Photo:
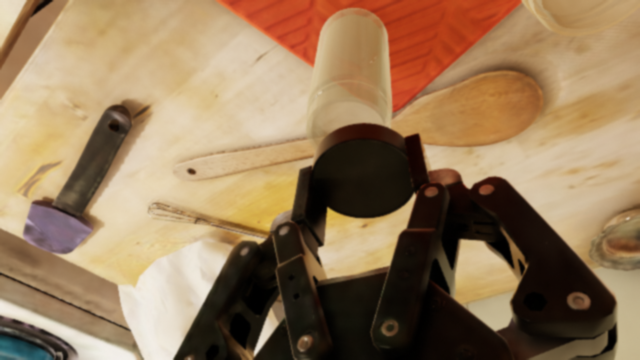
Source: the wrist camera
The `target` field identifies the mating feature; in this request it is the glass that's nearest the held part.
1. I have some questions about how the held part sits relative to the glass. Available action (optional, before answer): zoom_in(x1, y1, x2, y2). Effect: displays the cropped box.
zoom_in(250, 30, 440, 220)
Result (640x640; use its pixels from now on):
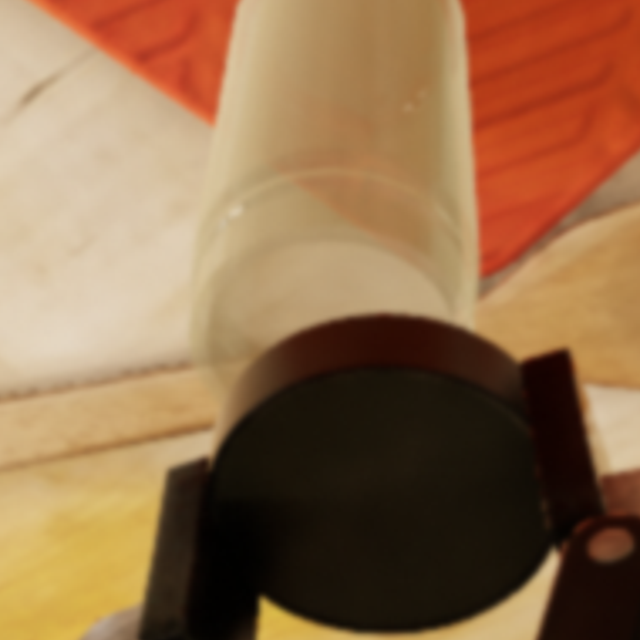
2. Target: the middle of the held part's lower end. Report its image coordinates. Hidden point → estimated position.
(383, 457)
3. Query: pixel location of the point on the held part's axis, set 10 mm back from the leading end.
(382, 502)
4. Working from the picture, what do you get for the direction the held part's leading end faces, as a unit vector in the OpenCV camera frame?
[0.09, -0.66, 0.75]
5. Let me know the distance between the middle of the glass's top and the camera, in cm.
21.8 cm
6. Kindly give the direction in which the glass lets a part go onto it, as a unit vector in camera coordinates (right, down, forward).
[0.09, -0.71, 0.70]
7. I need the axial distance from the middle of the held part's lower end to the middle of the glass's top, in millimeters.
21.4
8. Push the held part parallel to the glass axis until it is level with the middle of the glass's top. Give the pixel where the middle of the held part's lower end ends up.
(384, 364)
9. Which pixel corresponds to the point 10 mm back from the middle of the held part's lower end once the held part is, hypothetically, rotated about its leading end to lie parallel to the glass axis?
(382, 506)
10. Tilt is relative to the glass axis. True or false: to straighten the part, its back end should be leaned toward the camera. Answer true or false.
false
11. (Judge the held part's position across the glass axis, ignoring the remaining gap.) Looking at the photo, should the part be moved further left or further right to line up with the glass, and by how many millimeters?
Further left, 8.7 mm
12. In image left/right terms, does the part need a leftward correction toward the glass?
Yes
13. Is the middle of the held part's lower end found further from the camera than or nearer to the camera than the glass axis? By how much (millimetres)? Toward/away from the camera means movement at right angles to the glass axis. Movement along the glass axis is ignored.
3.4 mm further
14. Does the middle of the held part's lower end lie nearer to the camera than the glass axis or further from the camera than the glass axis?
further
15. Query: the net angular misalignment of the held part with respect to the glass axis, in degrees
4
